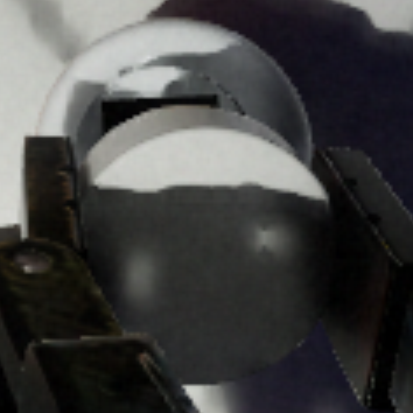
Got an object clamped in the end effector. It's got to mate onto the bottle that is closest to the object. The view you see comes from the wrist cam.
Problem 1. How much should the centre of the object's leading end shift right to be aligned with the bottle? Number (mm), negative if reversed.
-4.9

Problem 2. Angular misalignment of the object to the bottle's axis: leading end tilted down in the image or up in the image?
up

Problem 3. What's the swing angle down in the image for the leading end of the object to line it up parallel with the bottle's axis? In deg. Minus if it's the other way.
18

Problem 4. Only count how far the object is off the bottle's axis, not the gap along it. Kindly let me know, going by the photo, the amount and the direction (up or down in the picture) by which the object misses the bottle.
Down, 9.5 mm

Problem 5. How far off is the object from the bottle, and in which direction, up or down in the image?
9.5 mm down

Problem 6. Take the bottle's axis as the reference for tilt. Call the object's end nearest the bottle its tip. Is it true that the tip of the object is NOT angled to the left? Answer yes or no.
no

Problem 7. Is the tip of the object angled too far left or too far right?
Too far left

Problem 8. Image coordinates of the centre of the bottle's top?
(161, 155)

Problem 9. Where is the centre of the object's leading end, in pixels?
(183, 217)

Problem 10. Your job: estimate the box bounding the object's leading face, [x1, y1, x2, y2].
[65, 104, 300, 324]

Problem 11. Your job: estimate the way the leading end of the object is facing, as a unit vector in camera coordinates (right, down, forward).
[0.00, -0.27, 0.96]

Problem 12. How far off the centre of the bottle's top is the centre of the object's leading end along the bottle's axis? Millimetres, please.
Can't tell exactly when looking along the axis: roughly 12 to 33 mm. A side view would settle it.

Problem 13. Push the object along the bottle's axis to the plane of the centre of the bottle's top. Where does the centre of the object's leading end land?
(189, 208)

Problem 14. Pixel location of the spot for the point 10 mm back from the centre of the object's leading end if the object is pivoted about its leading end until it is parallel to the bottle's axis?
(180, 221)
